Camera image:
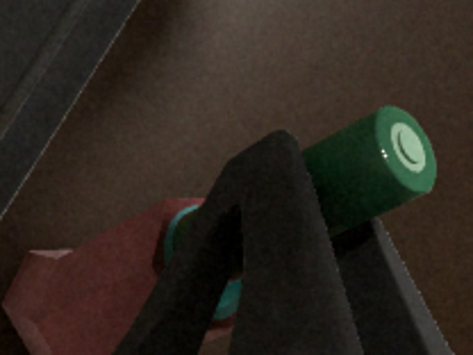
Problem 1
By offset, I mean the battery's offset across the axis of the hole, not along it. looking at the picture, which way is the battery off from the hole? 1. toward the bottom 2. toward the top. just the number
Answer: 2
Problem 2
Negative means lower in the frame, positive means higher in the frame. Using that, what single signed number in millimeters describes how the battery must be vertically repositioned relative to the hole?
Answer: -2 mm
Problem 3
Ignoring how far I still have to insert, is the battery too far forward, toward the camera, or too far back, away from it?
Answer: It's too far forward.
